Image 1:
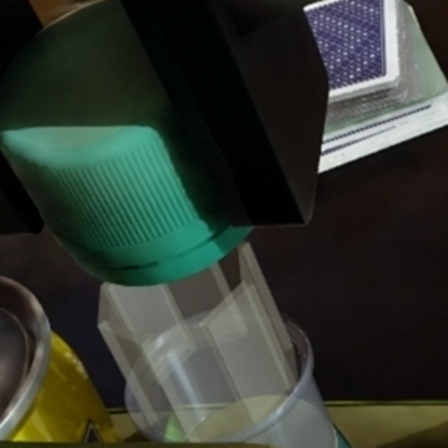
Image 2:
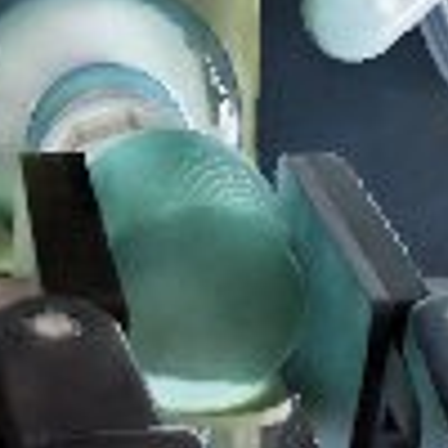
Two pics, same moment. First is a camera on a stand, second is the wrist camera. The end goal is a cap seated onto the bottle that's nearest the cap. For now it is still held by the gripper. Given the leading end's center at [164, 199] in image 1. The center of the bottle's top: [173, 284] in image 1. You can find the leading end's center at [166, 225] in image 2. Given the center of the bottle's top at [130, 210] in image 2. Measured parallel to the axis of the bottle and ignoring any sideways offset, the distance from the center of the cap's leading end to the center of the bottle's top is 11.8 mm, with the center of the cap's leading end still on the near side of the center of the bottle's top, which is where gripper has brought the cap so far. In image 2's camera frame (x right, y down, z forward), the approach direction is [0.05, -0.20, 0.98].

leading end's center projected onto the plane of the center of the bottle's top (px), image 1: [200, 276]
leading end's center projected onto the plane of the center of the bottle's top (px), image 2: [156, 203]
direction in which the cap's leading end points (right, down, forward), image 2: [-0.02, -0.40, 0.91]
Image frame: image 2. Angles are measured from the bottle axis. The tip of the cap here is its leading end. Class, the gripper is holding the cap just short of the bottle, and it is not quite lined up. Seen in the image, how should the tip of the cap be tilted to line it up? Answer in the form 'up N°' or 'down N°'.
down 12.4°
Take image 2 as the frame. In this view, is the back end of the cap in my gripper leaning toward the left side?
No
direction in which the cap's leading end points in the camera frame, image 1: [0.43, 0.64, 0.64]
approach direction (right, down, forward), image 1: [0.42, 0.78, 0.46]
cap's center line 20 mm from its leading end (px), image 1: [97, 76]
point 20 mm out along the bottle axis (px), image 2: [144, 250]
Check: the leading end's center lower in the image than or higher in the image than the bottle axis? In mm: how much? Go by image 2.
higher, 0.9 mm
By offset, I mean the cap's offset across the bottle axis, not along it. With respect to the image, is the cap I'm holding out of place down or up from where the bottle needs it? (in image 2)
up
